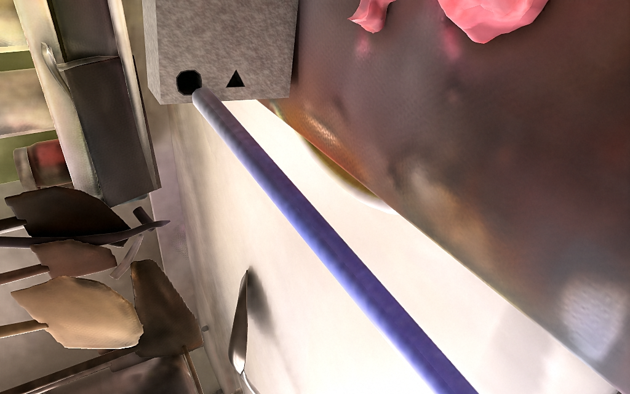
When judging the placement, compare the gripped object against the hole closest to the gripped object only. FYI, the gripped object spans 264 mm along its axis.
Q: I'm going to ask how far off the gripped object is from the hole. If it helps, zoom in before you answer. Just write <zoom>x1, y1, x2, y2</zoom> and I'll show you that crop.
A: <zoom>160, 50, 260, 150</zoom>
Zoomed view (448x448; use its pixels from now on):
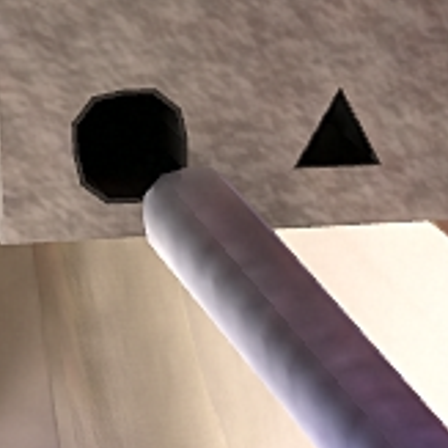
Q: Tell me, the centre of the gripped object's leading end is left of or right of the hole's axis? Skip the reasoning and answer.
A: Right
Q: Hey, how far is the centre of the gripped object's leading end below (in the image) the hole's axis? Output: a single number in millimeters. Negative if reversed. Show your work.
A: Leading end at [181, 202], hole at [131, 147]
Gap along the axis ≈ 9.6 mm
Pushed straight in, it lands at [144, 162]
Its miss has a component of 17.9 px down in the image
Scale that way ≈ 12.46 px/mm
Offset = 17.9 / 12.46 = 1.4 mm
Answer: 1.4
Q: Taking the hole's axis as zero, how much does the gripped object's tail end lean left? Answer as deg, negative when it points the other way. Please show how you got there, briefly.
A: Leading end at [181, 202]
30 mm back along its center line: [357, 409]
If it were straight, that would be at [322, 352]
The difference has a component of 30.5 px right
At about 14.74 px/mm, that's 30.5 / 14.74 = 2.1 mm
Its tail end leans asin(2.1 / 30) = 4° that way, so its leading end points left
Answer: -4
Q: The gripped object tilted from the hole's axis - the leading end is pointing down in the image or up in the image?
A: Up
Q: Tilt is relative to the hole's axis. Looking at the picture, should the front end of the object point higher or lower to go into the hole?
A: lower
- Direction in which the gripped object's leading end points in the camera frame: [-0.55, -0.60, 0.59]
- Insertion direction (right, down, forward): [-0.49, -0.49, 0.72]
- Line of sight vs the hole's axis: 23 degrees
